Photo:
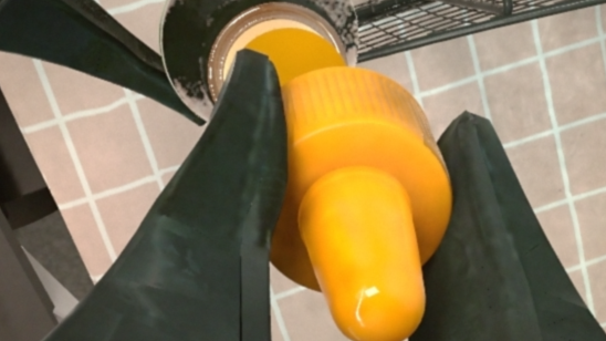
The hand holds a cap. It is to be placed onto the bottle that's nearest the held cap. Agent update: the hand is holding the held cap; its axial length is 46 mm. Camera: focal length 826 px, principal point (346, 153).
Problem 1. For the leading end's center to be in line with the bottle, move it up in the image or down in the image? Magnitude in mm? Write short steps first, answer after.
Leading end at (338, 155), bottle at (289, 90)
Gap along the axis ≈ 33.9 mm
Pushed straight on, it lands at (310, 111)
Its miss has a component of 21.8 px down in the image
Scale that way ≈ 4.8 px/mm
Offset = 21.8 / 4.8 = 4.5 mm
So: 4.5 mm up
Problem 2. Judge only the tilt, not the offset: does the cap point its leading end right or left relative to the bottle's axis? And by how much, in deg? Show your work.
Leading end at (338, 155)
30 mm back along its center line: (363, 252)
If it were straight, that would be at (377, 215)
The difference has a component of 13.2 px left
At about 7.35 px/mm, that's 13.2 / 7.35 = 1.8 mm
Its back end leans asin(1.8 / 30) = 3° that way, so its leading end points right
So: 3° right
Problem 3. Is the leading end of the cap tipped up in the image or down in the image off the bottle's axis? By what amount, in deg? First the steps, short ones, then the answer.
Leading end at (338, 155)
30 mm back along its center line: (363, 252)
If it were straight, that would be at (377, 215)
The difference has a component of 38.2 px down in the image
At about 7.04 px/mm, that's 38.2 / 7.04 = 5.4 mm
Its back end leans asin(5.4 / 30) = 10° that way, so its leading end points up in the image
So: 10° up
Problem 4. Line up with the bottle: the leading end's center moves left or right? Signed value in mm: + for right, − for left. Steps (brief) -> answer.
Leading end at (338, 155), bottle at (289, 90)
Gap along the axis ≈ 33.9 mm
Pushed straight on, it lands at (310, 111)
Its miss has a component of 20.8 px right
Scale that way ≈ 4.86 px/mm
Offset = 20.8 / 4.86 = 4.3 mm
So: -4.3
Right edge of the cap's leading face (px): (431, 153)
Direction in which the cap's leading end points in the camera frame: [-0.12, -0.44, 0.89]
